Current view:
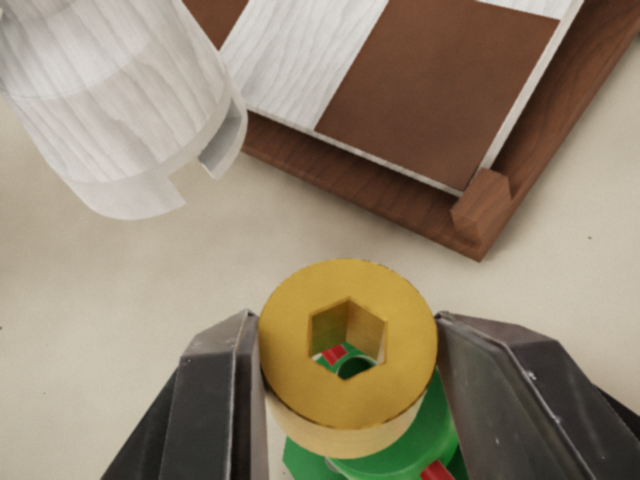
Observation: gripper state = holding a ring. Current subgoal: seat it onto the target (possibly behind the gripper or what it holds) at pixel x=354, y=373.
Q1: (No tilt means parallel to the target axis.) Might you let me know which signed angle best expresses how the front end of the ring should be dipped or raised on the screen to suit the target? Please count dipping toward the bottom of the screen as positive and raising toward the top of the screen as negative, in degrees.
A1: +3°
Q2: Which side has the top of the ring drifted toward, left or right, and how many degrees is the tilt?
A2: Right, 18°
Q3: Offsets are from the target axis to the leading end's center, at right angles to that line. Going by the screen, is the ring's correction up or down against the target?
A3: The correction is up on the screen.
